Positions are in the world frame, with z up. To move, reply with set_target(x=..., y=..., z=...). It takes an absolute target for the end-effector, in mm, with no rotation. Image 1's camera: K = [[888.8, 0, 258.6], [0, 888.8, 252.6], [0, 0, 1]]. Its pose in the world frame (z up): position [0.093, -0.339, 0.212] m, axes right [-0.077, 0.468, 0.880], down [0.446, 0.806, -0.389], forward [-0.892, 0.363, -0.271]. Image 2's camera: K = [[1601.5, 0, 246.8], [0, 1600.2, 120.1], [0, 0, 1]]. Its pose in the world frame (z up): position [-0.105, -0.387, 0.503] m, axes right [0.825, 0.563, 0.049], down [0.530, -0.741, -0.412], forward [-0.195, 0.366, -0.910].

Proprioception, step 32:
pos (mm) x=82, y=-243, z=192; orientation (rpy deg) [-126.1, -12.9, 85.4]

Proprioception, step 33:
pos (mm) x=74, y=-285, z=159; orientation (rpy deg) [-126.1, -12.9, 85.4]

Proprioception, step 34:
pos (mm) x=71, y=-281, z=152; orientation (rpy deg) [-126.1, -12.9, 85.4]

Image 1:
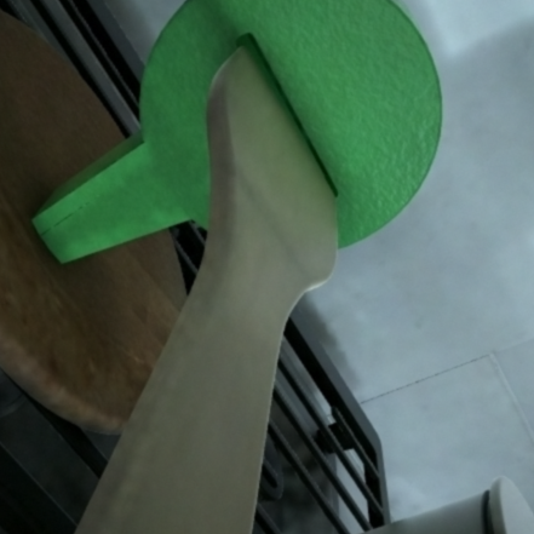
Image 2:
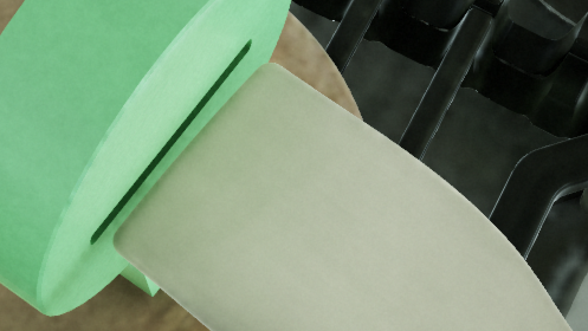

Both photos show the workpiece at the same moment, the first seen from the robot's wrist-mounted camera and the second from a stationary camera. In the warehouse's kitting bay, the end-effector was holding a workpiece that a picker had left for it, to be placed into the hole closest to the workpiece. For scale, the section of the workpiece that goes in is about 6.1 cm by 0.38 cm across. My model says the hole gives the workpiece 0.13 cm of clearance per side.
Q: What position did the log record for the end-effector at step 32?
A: x=82, y=-243, z=192
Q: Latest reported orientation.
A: [-126.1, -12.9, 85.4]
